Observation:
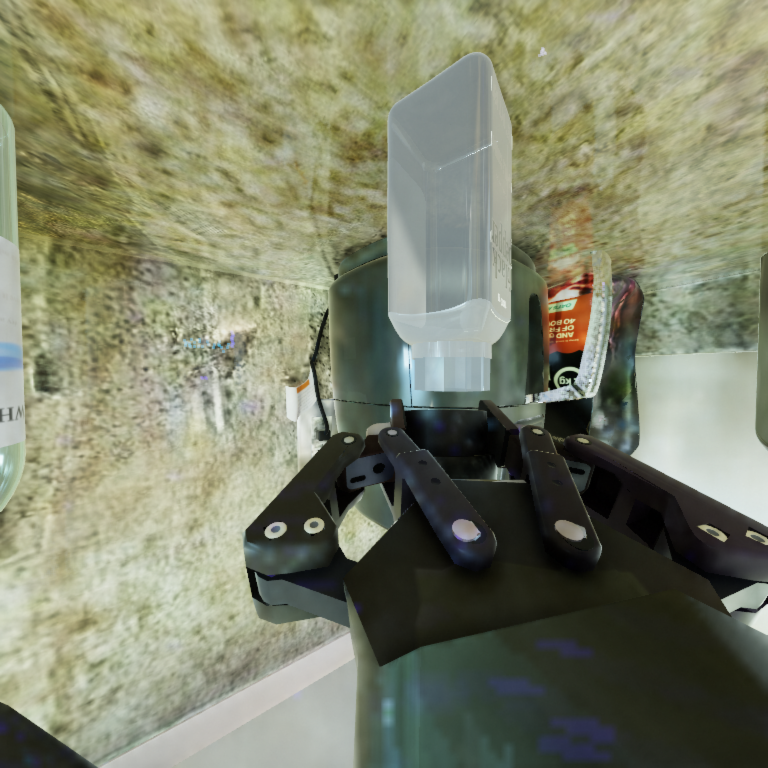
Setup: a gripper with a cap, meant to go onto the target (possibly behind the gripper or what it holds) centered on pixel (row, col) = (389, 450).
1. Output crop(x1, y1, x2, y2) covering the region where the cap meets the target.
crop(350, 360, 490, 500)
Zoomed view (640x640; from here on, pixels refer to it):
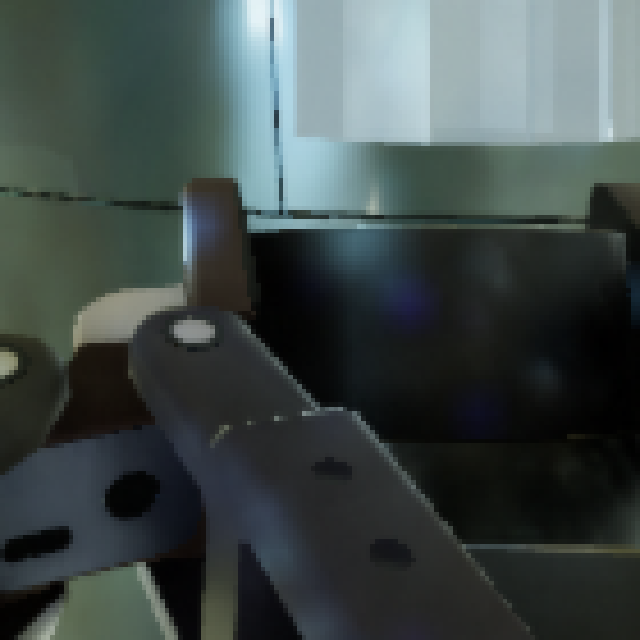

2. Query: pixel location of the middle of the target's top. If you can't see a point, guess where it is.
x=458, y=135

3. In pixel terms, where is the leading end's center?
x=423, y=233

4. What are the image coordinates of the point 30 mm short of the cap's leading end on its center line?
x=431, y=484

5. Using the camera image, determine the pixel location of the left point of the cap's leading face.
x=236, y=235

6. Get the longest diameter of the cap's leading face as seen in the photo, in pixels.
388 px

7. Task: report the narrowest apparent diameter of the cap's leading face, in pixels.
21 px

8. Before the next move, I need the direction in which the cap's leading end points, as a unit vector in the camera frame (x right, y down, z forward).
[0.00, -0.99, 0.15]

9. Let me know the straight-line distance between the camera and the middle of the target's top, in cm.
16.1 cm

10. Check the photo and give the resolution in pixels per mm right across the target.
8.4

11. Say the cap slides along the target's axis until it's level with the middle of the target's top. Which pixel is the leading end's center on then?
x=424, y=135

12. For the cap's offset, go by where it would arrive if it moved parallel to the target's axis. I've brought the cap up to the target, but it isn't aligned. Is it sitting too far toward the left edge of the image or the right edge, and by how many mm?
The left edge, 4 mm

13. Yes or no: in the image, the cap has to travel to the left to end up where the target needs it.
No

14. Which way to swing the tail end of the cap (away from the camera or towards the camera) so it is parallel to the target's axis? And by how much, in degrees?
Away, 10°

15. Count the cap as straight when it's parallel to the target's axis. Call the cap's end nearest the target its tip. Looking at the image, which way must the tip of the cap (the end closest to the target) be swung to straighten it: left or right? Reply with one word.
right

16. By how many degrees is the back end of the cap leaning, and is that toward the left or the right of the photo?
2°, toward the right.

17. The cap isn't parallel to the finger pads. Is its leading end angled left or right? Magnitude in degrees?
0°

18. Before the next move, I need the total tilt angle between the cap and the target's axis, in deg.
10°
